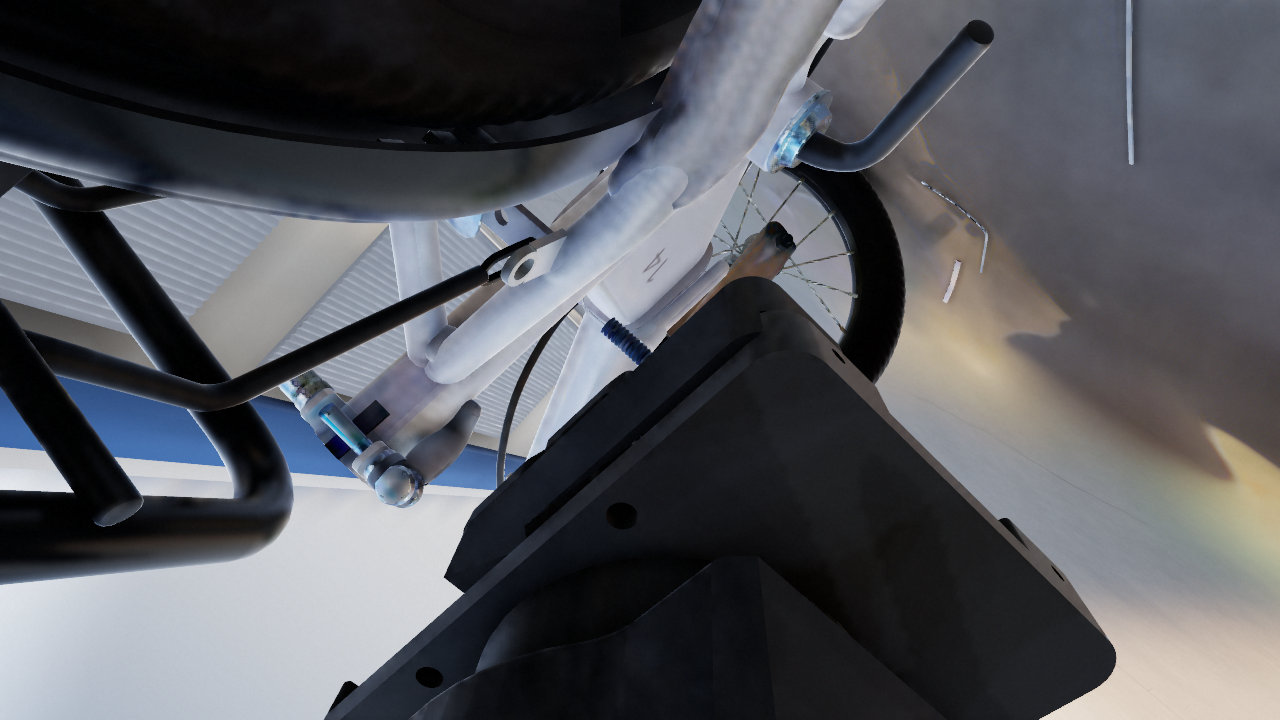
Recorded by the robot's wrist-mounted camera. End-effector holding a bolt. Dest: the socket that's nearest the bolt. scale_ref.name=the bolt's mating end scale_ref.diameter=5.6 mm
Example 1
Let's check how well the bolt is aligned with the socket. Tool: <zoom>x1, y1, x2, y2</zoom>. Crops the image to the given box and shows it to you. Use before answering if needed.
<zoom>470, 230, 680, 440</zoom>
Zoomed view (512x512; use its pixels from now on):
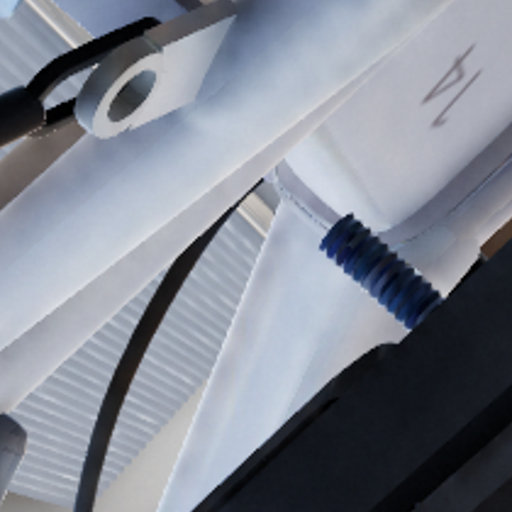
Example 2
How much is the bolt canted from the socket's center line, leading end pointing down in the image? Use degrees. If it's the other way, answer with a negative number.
1
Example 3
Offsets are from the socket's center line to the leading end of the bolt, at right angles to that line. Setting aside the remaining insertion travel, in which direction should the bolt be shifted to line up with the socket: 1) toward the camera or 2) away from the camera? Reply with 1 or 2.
1
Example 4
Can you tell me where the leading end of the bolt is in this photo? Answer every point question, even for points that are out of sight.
(336, 232)
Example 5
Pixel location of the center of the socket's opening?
(132, 96)
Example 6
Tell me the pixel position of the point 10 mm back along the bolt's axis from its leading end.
(401, 291)
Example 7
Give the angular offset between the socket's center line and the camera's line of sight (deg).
67°
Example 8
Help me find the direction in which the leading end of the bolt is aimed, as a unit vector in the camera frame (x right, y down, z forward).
[-0.73, -0.66, 0.18]
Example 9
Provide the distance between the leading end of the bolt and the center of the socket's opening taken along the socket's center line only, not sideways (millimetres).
25.8 mm
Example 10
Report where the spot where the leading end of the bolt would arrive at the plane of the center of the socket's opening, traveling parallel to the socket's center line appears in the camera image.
(175, 83)
